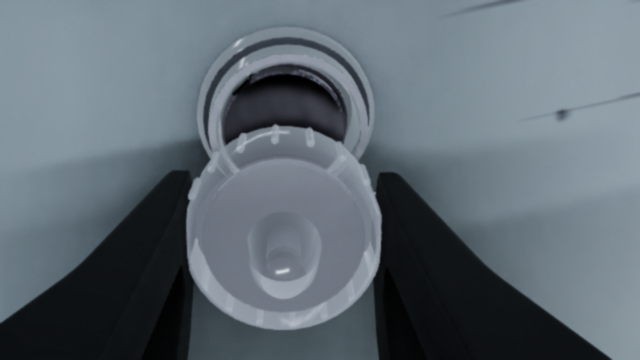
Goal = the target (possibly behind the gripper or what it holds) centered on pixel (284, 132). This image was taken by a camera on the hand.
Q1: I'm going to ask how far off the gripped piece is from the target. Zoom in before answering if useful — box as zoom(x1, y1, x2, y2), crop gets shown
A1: zoom(130, 0, 490, 360)
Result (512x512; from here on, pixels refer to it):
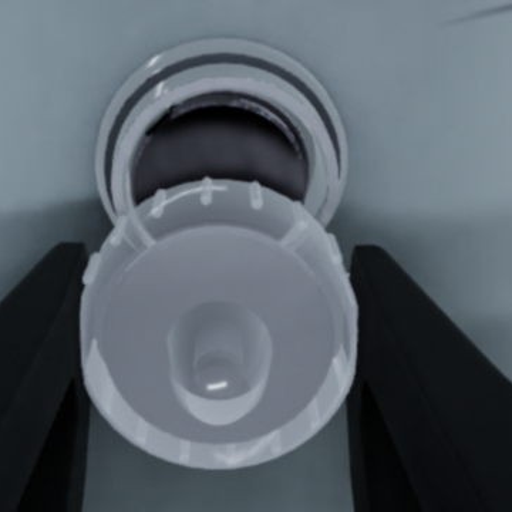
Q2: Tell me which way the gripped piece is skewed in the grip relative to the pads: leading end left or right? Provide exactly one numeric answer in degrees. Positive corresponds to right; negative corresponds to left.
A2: +0.3
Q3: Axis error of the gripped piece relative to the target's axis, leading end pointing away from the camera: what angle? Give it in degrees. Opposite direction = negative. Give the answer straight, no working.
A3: +9.0
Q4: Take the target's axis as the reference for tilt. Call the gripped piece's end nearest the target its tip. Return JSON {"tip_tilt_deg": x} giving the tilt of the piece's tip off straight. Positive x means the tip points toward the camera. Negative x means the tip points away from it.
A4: {"tip_tilt_deg": -9.0}
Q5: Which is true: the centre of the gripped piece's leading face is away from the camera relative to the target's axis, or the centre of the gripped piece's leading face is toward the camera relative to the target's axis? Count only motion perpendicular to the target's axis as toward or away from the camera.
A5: Away
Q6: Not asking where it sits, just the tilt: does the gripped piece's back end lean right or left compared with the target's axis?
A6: Left
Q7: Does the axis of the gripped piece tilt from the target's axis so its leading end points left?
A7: No
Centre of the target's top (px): (219, 189)
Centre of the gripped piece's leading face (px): (219, 306)
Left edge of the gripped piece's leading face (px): (83, 322)
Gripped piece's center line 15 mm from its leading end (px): (218, 359)
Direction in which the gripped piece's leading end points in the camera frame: [-0.05, -0.30, 0.95]
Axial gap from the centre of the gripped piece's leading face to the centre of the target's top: 4 mm
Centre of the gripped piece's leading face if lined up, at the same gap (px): (221, 202)
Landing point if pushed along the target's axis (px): (217, 291)
